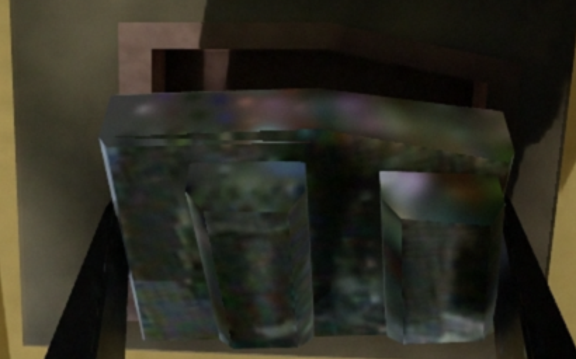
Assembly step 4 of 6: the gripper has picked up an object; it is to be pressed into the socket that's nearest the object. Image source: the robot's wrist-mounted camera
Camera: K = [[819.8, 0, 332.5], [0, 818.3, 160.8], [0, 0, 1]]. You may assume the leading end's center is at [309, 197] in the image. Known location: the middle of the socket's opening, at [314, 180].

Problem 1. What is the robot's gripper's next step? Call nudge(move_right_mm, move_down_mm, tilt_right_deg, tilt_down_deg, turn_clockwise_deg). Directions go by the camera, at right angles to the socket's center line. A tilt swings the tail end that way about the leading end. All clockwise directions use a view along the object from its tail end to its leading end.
nudge(0.7, 0.0, -1, -28, 2)

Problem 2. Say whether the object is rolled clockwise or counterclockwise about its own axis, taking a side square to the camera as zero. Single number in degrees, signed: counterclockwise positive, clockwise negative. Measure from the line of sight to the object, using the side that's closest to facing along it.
-1
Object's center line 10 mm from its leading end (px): [310, 246]
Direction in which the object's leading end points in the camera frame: [-0.03, -0.66, 0.75]
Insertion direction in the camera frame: [-0.01, -0.23, 0.97]

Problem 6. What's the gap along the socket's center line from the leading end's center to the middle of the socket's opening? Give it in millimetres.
Can't tell exactly when looking along the axis: probably 8 to 22 mm. A side view would help.
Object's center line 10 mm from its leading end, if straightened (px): [308, 217]
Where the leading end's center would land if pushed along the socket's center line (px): [310, 180]
